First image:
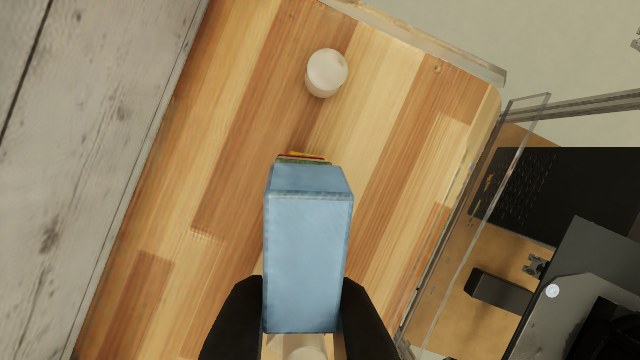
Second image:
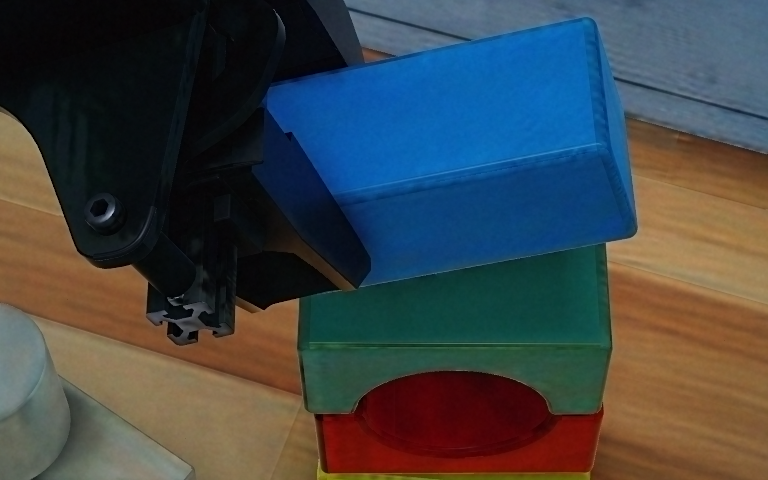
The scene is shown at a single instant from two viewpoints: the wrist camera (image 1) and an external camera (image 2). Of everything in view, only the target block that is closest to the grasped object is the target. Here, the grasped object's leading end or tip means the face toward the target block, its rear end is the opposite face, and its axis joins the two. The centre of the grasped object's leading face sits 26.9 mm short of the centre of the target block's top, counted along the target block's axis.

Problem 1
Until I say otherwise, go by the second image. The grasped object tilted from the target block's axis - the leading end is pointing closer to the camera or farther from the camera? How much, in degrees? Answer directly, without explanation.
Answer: 1 degree farther
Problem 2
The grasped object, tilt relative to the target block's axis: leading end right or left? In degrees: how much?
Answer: 16 degrees right
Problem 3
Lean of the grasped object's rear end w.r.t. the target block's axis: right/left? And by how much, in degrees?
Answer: 16 degrees left
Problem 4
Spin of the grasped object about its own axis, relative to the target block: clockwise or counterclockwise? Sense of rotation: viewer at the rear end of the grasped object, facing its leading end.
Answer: Counterclockwise
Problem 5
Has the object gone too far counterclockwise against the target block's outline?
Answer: Yes
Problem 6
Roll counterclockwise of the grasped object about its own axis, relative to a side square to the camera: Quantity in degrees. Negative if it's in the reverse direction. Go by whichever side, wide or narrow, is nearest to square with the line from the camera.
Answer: -18
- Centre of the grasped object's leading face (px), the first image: x=302, y=228
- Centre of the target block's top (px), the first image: x=299, y=217
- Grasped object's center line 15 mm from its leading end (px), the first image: x=303, y=248
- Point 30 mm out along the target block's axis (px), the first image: x=302, y=234
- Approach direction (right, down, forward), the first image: [-0.10, -0.11, 0.99]
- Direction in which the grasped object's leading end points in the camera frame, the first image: [-0.08, -0.39, 0.92]
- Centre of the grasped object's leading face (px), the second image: x=468, y=203
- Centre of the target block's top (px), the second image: x=454, y=280
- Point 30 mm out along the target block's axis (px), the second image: x=457, y=194
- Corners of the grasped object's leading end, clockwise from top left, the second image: x=311, y=170, x=624, y=108, x=640, y=240, x=311, y=299
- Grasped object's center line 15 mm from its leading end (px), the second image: x=446, y=158
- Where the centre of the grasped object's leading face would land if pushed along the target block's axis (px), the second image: x=464, y=280
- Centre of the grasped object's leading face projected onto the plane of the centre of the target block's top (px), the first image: x=300, y=214
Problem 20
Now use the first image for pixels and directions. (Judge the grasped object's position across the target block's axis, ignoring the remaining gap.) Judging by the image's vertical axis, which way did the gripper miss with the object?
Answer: Up
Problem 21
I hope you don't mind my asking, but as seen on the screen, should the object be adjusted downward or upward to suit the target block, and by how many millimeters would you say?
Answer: Downward, 2 mm
